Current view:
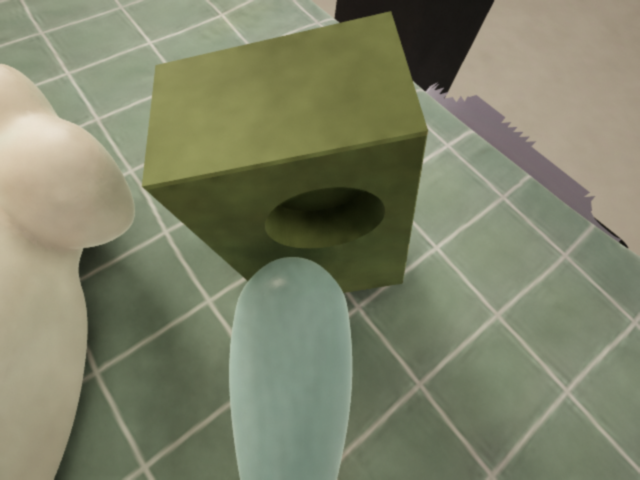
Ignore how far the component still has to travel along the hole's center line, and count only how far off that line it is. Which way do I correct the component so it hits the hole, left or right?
right

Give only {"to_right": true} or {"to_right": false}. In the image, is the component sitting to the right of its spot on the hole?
{"to_right": false}

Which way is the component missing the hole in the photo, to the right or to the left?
It's missing it to the left.

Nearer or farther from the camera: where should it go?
nearer

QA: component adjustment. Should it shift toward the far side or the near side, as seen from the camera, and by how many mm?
Near side, 14.2 mm

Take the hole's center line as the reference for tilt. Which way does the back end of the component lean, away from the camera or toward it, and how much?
Away from the camera, 5.3 degrees.

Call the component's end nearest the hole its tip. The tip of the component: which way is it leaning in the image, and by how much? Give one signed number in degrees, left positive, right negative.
-6.7°

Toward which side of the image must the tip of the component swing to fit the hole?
Left

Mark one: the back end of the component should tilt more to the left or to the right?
right
